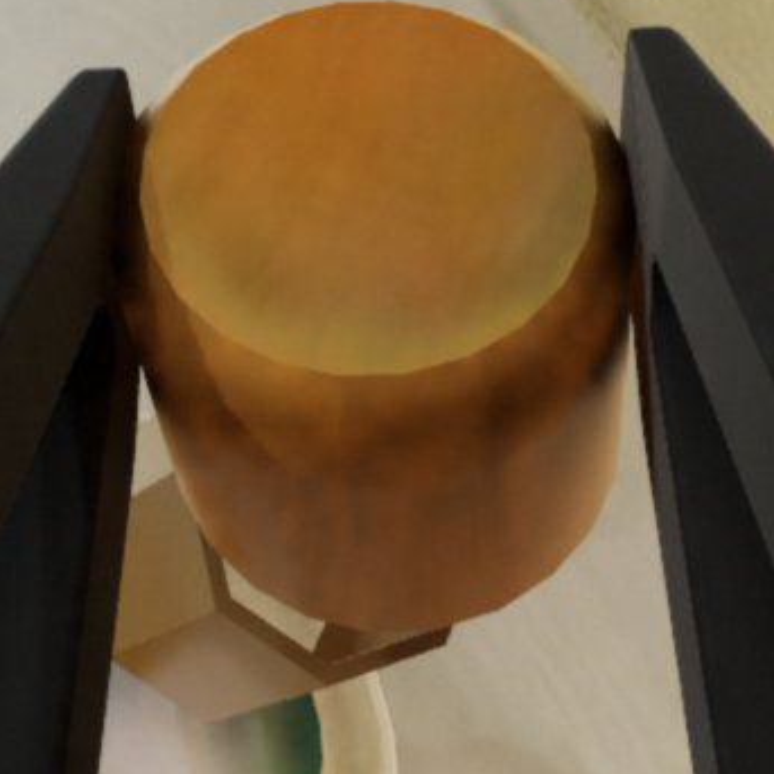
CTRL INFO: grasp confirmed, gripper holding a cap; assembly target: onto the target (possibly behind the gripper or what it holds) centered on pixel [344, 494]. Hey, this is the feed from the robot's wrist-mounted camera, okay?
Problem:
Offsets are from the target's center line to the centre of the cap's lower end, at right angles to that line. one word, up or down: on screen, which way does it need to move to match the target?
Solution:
down
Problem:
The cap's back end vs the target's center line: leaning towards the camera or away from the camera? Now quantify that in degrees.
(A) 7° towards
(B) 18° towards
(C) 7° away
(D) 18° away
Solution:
B
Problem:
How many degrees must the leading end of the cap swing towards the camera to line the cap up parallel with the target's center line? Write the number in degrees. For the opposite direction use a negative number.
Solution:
18
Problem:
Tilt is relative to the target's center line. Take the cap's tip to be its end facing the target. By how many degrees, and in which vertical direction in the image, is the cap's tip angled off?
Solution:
25° down
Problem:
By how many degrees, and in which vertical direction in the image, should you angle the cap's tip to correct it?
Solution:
25° up
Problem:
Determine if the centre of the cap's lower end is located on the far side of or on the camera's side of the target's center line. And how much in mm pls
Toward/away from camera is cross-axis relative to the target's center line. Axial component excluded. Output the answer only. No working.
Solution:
3.5 mm to the camera's side
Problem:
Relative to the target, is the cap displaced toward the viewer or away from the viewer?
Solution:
Toward the viewer
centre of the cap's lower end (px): (397, 400)
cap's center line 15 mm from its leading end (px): (396, 288)
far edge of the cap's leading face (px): (572, 280)
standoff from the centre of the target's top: 19.6 mm
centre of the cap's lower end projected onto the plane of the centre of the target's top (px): (288, 460)
